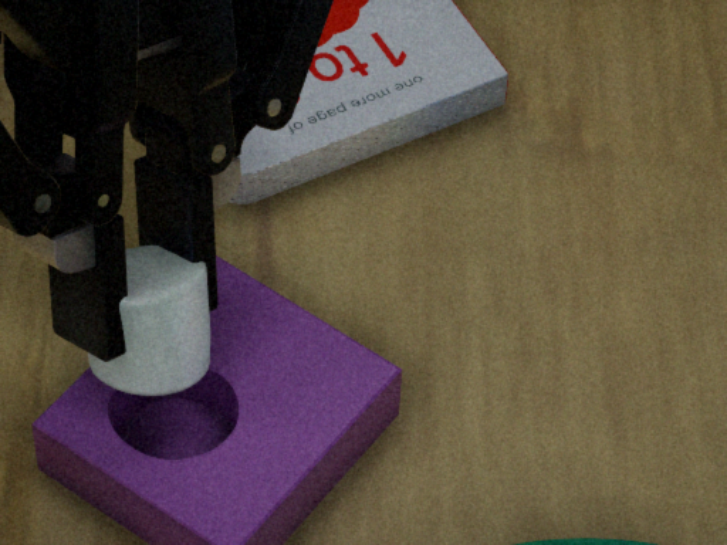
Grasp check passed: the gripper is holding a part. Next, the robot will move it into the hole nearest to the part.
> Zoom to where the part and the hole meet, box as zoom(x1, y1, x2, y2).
zoom(0, 180, 290, 470)
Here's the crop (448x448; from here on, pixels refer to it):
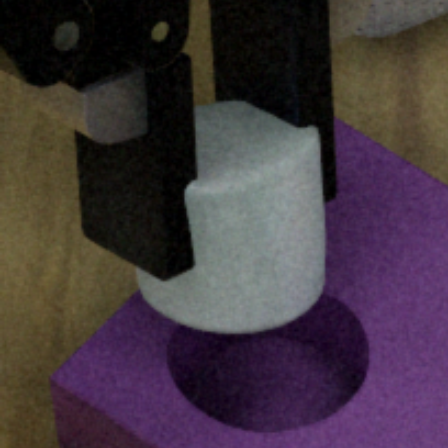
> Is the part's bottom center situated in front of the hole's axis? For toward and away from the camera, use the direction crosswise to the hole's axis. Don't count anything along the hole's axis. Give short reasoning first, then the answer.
Bottom at [233, 295], hole at [267, 355]
Gap along the axis ≈ 6.4 mm
Pushed straight in, it lands at [235, 318]
Its miss has a component of 38.7 px away from the viewer
Scale that way ≈ 5.11 px/mm
Offset = 38.7 / 5.11 = 7.6 mm
Answer: No
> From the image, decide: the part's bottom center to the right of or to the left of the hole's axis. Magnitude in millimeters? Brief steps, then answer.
Bottom at [233, 295], hole at [267, 355]
Gap along the axis ≈ 6.4 mm
Pushed straight in, it lands at [235, 318]
Its miss has a component of 30.5 px to the left
Scale that way ≈ 6.24 px/mm
Offset = 30.5 / 6.24 = 4.9 mm
Answer: Left, 4.9 mm
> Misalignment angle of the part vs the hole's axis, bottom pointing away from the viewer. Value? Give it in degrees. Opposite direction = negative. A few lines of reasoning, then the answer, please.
Bottom at [233, 295]
20 mm back along its center line: [227, 188]
If it were straight, that would be at [228, 221]
The difference has a component of 38.9 px away from the viewer
At about 5.11 px/mm, that's 38.9 / 5.11 = 7.6 mm
Its top leans asin(7.6 / 20) = 22° that way, so its bottom points toward the viewer
Answer: -22
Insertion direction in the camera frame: [-0.03, 0.61, 0.79]
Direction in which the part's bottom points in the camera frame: [0.00, 0.87, 0.50]
